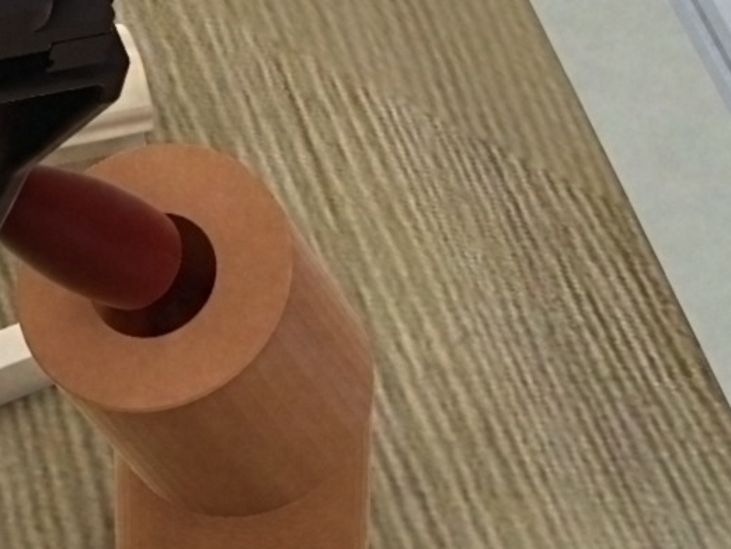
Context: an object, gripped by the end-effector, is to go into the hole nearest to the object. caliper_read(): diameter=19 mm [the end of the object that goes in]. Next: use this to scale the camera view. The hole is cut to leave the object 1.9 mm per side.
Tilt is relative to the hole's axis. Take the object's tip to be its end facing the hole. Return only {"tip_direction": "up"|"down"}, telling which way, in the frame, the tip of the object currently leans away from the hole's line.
{"tip_direction": "up"}

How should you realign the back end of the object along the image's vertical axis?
Tilt it up

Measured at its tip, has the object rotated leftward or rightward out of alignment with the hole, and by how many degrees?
Rightward, 14°
